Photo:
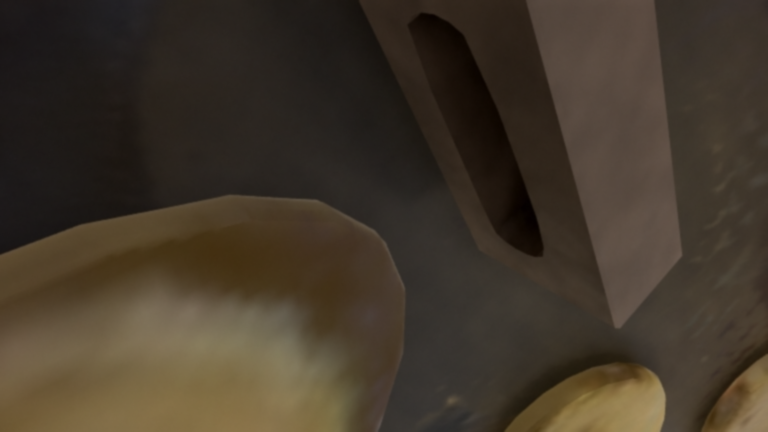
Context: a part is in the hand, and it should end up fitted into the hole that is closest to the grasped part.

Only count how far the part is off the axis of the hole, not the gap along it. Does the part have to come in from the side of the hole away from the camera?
No
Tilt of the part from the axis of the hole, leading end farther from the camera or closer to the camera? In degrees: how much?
Farther, 12°
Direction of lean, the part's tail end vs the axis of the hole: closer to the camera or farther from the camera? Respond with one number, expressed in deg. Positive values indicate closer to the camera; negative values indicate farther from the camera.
12
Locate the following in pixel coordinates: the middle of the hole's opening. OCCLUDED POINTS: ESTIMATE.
(485, 155)
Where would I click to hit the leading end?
(385, 256)
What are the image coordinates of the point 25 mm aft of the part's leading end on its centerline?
(228, 411)
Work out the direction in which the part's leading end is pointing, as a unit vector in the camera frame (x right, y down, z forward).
[0.66, -0.62, 0.43]
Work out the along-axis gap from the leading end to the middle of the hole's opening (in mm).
20 mm
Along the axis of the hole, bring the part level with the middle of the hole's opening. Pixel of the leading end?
(491, 153)
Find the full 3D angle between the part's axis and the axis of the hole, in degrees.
12°
